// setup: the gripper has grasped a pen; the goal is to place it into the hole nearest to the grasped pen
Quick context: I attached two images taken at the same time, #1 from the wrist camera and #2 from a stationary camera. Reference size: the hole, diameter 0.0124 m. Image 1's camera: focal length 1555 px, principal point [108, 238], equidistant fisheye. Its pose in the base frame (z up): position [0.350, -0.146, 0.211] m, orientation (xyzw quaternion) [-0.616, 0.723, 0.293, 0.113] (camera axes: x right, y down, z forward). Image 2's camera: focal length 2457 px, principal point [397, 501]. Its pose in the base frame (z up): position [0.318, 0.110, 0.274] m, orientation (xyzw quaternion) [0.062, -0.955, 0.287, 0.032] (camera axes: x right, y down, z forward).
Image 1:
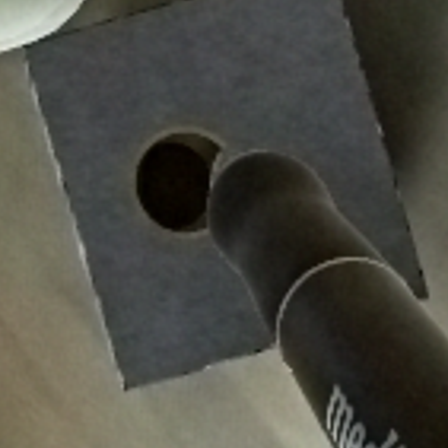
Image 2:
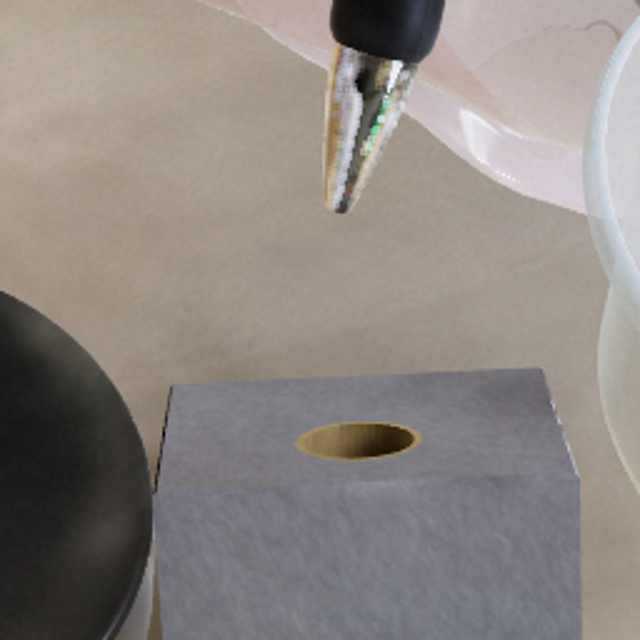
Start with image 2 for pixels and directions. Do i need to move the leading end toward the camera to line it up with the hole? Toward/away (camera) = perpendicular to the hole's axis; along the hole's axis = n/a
Yes
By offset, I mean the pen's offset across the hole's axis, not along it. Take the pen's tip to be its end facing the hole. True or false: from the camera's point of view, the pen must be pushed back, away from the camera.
False
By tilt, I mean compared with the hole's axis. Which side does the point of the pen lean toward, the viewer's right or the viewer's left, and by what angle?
The viewer's left, 16.4°
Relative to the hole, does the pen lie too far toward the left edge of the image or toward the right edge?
It lies too far toward the left edge.
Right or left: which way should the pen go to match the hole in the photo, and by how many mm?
Right, 1.3 mm
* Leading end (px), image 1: [229, 159]
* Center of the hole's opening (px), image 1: [185, 182]
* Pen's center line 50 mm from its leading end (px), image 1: [340, 316]
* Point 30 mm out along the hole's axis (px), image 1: [211, 177]
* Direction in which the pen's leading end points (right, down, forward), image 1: [-0.10, -0.29, 0.95]
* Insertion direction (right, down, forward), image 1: [-0.04, -0.02, 1.00]
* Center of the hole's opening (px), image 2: [358, 440]
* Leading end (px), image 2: [336, 210]
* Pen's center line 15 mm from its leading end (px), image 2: [370, 76]
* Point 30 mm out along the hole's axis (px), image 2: [347, 173]
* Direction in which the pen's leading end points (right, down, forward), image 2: [-0.25, 0.91, 0.33]
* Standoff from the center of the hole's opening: 25.4 mm
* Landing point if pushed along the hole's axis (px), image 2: [346, 432]
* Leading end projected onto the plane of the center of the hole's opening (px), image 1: [205, 165]
